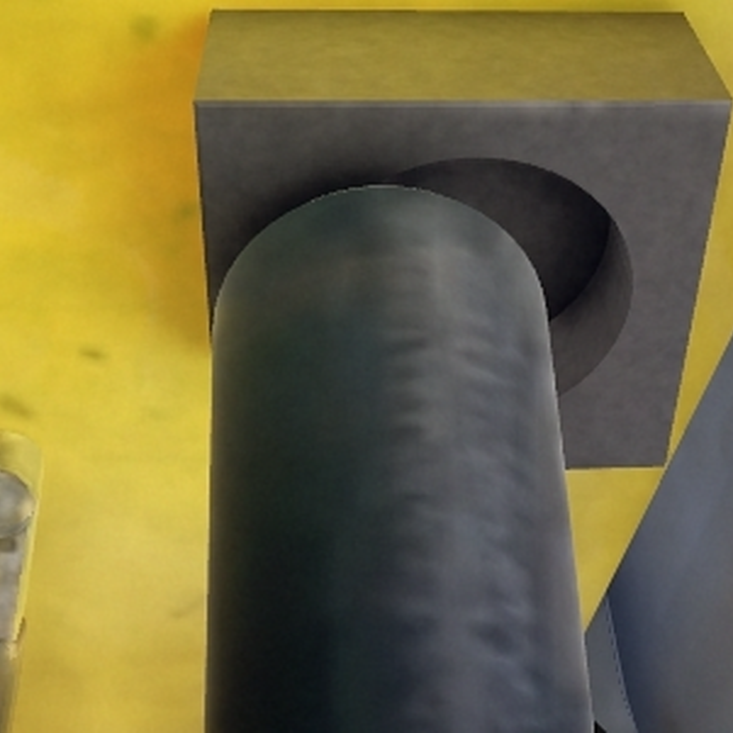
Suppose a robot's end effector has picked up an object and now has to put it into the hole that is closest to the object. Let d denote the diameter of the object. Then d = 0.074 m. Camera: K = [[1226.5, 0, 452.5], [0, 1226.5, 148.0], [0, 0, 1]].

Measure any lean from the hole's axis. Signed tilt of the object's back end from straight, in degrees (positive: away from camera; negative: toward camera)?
-5°
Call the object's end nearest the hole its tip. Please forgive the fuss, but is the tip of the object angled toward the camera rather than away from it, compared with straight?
No
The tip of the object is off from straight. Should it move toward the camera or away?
toward
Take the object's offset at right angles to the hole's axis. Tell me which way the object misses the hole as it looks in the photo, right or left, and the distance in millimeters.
Left, 20.0 millimeters
